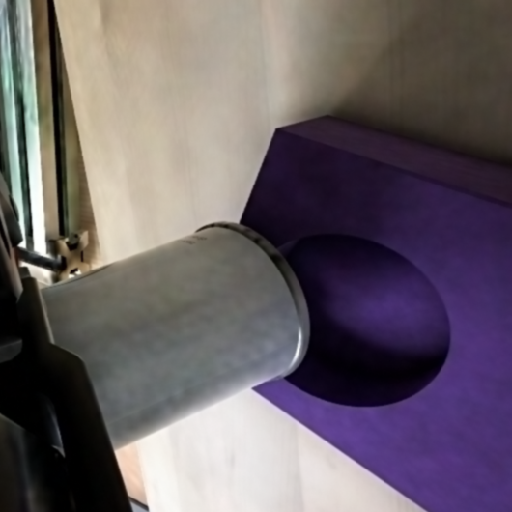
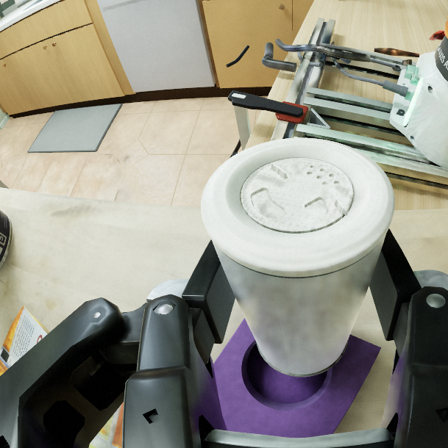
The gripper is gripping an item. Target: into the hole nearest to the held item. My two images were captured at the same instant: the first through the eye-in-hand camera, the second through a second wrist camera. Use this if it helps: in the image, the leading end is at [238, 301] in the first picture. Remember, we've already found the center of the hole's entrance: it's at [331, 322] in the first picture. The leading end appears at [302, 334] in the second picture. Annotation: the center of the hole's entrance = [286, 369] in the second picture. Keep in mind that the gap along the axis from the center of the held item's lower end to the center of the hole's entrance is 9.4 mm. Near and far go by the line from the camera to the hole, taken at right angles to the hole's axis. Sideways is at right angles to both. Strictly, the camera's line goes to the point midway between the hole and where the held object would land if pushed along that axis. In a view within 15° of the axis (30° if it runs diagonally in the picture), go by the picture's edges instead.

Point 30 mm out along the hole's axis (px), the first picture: [276, 363]
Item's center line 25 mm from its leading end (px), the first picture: [170, 329]
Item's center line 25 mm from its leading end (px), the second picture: [301, 318]
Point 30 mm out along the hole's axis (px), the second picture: [286, 375]
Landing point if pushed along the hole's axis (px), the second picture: [301, 334]
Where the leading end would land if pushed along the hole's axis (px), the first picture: [254, 291]
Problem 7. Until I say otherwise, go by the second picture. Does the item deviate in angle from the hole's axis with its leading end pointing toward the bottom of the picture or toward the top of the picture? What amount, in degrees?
17° down
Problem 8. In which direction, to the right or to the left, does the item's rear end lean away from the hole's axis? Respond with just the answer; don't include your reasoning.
Left
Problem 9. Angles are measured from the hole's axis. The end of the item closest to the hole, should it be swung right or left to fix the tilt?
It should be swung left.
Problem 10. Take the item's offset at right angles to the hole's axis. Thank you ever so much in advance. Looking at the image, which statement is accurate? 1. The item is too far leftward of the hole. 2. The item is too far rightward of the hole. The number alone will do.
2
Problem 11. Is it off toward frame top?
Yes
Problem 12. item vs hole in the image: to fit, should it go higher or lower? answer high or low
low
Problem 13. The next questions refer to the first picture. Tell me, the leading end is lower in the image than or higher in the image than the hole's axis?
Higher
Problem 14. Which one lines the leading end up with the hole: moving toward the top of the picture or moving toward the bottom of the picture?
Down
